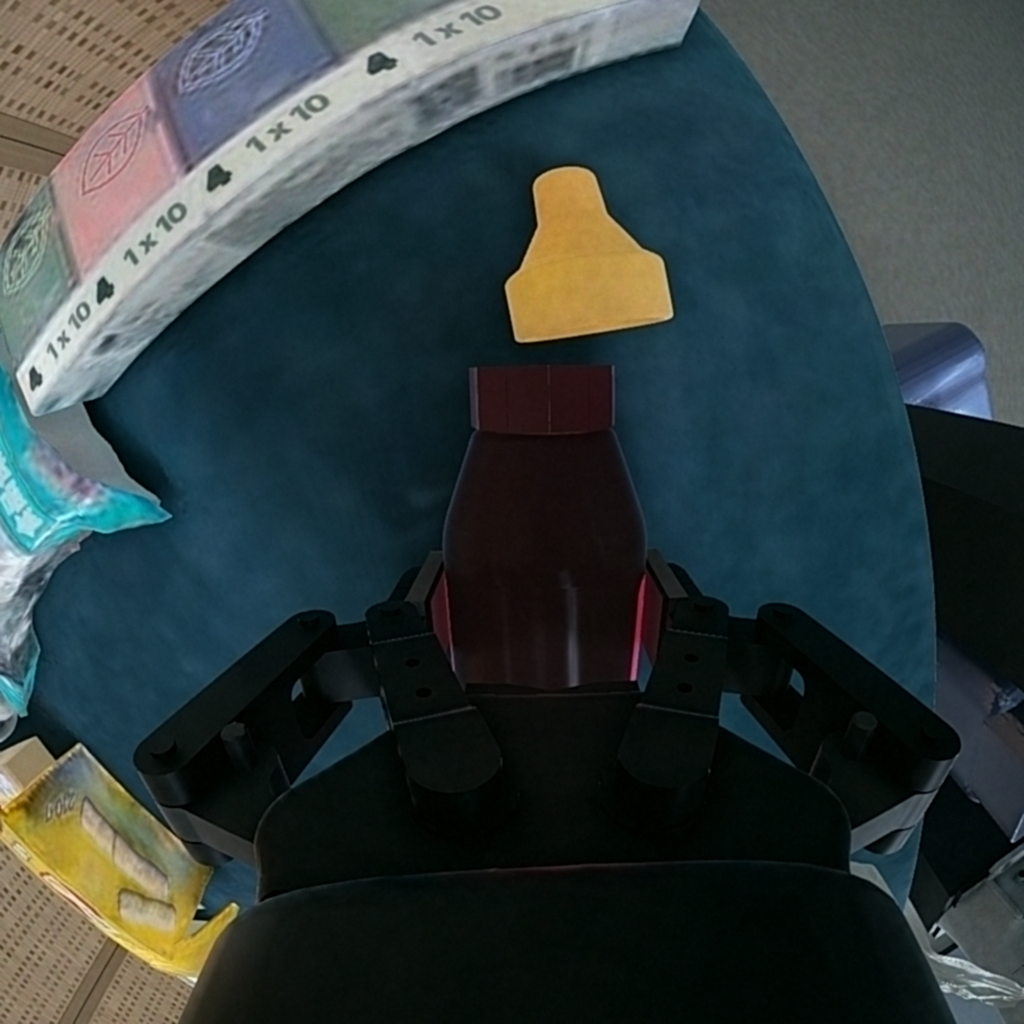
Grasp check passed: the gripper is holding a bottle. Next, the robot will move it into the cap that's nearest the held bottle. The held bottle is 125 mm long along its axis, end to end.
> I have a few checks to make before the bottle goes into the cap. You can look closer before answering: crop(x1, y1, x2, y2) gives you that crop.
crop(220, 290, 760, 830)
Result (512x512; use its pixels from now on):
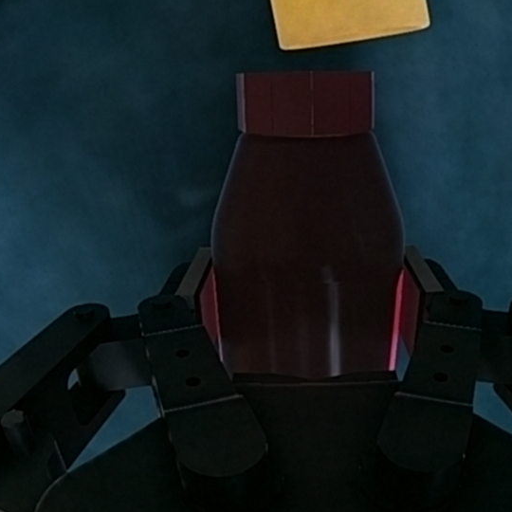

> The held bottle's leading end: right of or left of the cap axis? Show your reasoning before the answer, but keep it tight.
Leading end at (305, 71), cap at (355, 37)
Gap along the axis ≈ 7.5 mm
Pushed straight in, it lands at (300, 44)
Its miss has a component of 55.1 px left
Scale that way ≈ 3.62 px/mm
Offset = 55.1 / 3.62 = 15.2 mm
=> Left

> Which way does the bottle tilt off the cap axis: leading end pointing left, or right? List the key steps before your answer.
Leading end at (305, 71)
50 mm back along its center line: (307, 246)
If it were straight, that would be at (335, 244)
The difference has a component of 27.2 px left
At about 3.41 px/mm, that's 27.2 / 3.41 = 8.0 mm
Its tail end leans asin(8.0 / 50) = 9° that way, so its leading end points right
=> Right
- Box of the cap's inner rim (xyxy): [289, 26, 422, 48]
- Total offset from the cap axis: 17.2 mm
